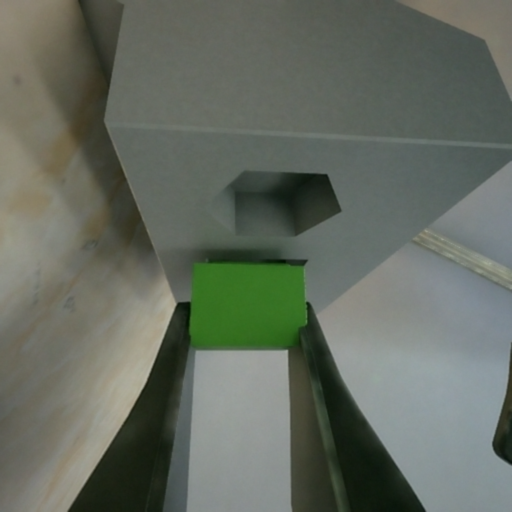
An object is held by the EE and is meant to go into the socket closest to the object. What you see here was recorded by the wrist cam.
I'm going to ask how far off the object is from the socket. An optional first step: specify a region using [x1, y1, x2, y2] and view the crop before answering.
[120, 180, 350, 410]
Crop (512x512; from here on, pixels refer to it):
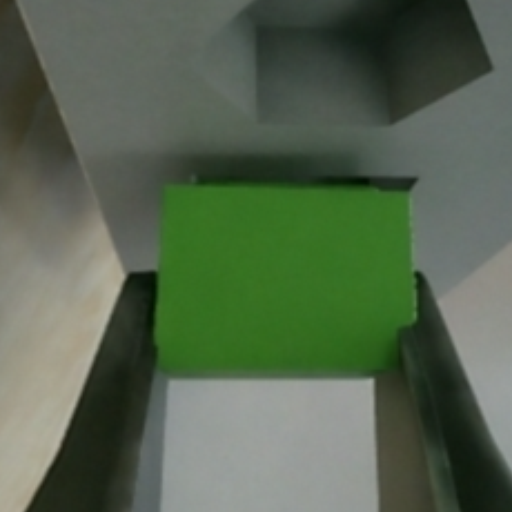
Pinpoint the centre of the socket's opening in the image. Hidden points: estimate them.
(295, 214)
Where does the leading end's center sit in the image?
(278, 207)
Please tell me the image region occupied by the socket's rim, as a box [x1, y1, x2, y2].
[190, 174, 420, 243]
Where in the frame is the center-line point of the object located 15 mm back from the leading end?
(277, 310)
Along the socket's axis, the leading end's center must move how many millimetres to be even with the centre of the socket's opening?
3.4 mm
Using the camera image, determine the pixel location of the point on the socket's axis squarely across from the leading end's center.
(295, 233)
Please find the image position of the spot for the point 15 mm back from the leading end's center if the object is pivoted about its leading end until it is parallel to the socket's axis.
(280, 309)
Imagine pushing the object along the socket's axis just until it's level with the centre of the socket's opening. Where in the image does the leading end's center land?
(277, 186)
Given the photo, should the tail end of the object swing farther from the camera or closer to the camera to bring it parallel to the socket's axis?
Closer
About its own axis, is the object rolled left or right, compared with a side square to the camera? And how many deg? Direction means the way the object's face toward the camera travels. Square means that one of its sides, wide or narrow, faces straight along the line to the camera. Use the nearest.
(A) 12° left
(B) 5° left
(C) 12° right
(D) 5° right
D
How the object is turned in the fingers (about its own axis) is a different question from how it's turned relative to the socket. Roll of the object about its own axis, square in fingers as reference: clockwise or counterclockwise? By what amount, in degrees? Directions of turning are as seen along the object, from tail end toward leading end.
1° clockwise
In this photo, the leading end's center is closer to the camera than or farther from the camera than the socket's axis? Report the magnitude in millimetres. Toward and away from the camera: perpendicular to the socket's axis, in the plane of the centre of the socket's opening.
12.9 mm closer
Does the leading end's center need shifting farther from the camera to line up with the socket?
Yes
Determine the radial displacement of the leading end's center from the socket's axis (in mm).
13.2
